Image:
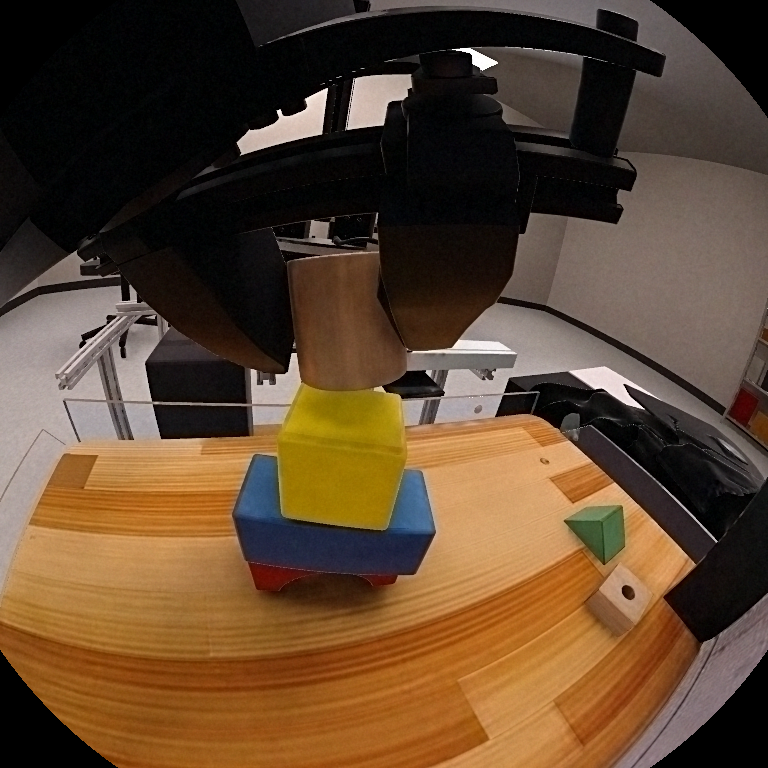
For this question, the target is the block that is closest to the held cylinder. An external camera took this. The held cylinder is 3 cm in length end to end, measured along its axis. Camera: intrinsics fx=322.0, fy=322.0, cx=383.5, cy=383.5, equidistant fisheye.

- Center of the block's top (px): x=347, y=411

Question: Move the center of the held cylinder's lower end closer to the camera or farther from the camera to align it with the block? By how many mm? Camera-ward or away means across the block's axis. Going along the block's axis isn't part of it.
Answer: 7.0 mm closer

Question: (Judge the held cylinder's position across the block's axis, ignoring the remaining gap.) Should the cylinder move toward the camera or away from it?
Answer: toward
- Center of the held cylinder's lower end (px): x=353, y=371
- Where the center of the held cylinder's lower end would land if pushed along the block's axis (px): x=350, y=397
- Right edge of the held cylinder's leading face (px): x=407, y=367

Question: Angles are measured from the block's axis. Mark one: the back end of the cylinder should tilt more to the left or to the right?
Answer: right

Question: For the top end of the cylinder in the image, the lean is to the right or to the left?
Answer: left
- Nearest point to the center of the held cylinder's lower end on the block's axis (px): x=350, y=383

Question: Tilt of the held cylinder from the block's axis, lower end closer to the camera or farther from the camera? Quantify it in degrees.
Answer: 6° closer
